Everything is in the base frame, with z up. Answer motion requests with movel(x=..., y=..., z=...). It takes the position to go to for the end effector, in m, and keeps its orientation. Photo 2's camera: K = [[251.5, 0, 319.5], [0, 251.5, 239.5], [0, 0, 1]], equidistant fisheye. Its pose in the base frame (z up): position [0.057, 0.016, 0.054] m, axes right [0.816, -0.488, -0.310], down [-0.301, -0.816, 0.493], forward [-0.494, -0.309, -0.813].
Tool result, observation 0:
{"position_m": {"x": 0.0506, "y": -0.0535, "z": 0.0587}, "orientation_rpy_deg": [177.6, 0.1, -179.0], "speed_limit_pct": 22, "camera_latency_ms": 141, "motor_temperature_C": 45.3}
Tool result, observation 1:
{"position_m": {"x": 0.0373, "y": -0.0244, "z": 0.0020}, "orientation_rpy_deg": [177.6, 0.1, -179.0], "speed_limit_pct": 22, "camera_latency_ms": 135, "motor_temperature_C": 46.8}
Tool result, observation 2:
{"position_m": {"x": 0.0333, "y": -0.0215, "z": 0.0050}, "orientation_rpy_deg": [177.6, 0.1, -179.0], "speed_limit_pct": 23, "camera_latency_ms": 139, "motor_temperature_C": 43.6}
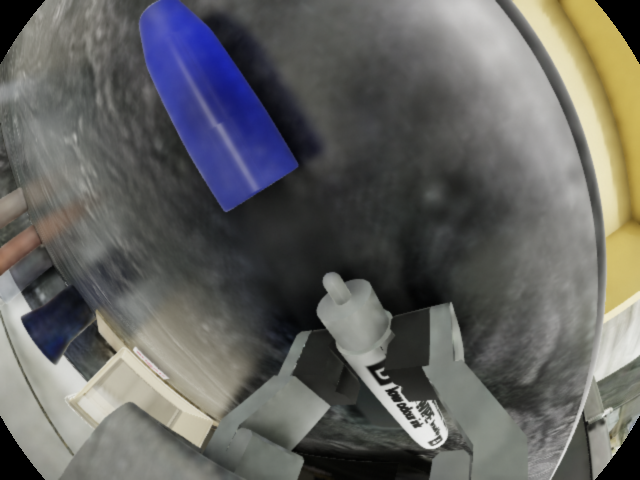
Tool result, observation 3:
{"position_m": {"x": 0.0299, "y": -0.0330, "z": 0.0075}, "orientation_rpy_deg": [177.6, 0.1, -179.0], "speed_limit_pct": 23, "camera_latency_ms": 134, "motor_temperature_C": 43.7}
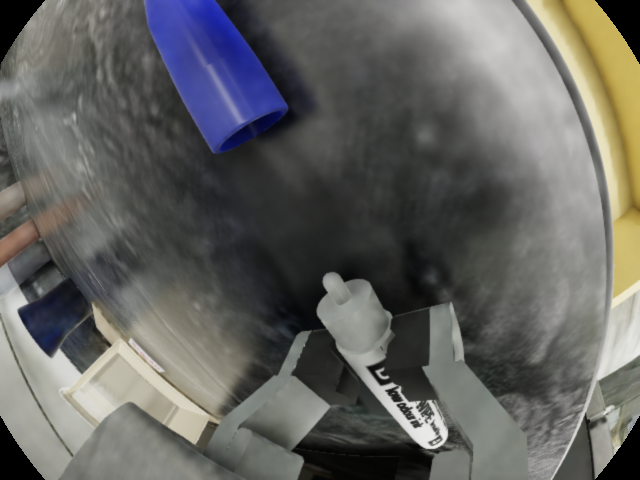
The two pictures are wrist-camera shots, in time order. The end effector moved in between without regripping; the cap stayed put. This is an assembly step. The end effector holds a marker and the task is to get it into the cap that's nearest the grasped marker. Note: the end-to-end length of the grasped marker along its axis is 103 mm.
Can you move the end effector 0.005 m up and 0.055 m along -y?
movel(x=0.0299, y=-0.0880, z=0.0125)
